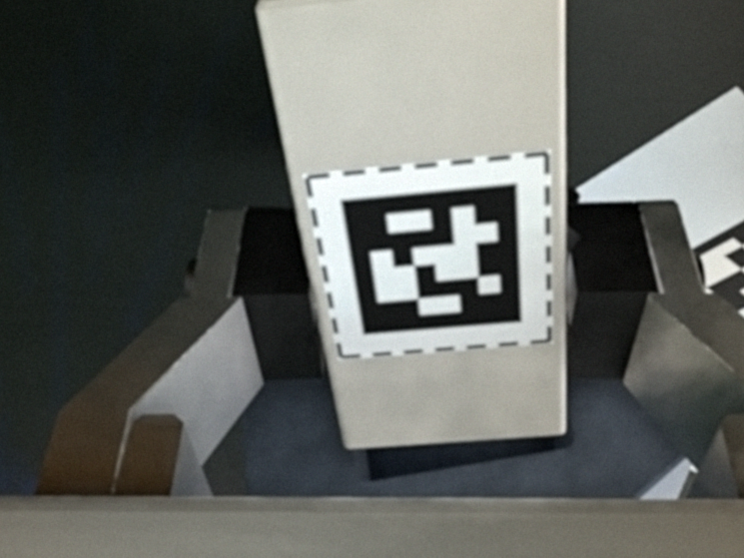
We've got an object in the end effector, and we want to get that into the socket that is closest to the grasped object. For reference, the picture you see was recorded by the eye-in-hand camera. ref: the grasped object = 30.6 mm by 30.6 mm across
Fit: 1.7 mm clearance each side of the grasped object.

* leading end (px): [448, 371]
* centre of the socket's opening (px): [447, 367]
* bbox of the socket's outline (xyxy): [334, 265, 578, 483]
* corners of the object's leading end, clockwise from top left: [353, 317], [537, 301], [566, 437], [344, 452]
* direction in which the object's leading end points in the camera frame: [0.13, 0.81, 0.57]
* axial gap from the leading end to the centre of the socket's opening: 10.6 mm
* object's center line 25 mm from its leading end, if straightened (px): [437, 278]
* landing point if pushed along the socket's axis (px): [452, 402]
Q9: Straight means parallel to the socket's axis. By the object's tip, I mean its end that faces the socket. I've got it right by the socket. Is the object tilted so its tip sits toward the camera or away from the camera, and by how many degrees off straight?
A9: Tip toward the camera, 20.3°
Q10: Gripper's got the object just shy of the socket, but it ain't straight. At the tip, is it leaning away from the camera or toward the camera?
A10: Toward
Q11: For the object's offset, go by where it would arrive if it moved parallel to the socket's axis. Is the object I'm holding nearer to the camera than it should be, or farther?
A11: It's nearer than it should be.
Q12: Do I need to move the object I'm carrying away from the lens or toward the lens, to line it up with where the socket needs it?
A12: I need to move it away from the lens.
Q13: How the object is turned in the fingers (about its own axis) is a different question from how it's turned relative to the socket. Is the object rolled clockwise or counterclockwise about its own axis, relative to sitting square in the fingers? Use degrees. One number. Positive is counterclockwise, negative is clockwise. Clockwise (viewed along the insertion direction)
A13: 0.8
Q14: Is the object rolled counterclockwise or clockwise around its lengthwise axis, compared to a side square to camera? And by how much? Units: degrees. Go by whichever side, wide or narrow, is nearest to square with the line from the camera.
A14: 1.2 degrees clockwise
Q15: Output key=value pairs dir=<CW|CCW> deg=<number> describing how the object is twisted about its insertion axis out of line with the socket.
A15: dir=CW deg=6.2
